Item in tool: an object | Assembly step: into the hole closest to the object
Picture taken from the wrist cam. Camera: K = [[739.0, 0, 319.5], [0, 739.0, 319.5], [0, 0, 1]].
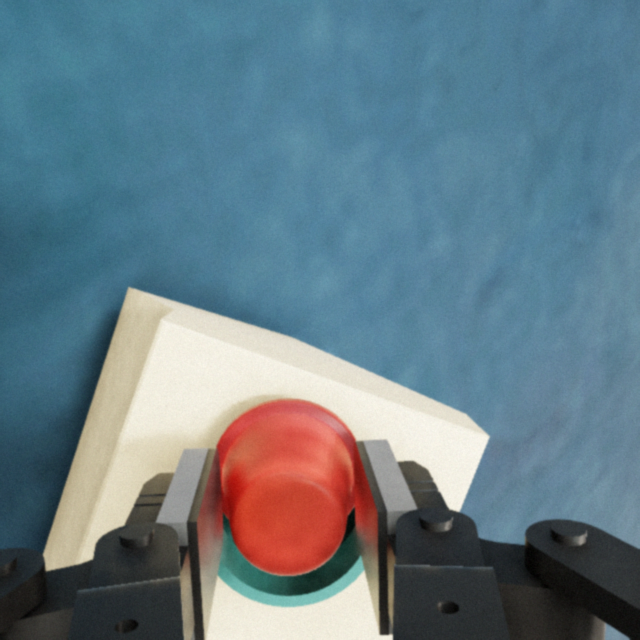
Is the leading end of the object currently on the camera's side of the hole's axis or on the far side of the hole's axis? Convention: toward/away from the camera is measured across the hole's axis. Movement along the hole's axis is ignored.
Camera's side
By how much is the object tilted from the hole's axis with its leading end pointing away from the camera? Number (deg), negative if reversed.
-5
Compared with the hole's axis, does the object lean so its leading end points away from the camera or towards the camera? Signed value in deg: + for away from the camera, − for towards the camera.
-5
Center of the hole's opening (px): (290, 518)
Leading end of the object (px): (287, 470)
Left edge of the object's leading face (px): (211, 473)
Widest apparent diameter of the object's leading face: 151 px
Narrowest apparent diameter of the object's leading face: 141 px
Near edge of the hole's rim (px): (287, 439)
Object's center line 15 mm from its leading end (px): (288, 499)
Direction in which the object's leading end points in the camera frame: [-0.05, -0.20, 0.98]
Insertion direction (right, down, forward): [-0.05, -0.11, 0.99]
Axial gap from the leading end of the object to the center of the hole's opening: 4.7 mm
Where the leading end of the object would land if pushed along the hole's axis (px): (287, 463)
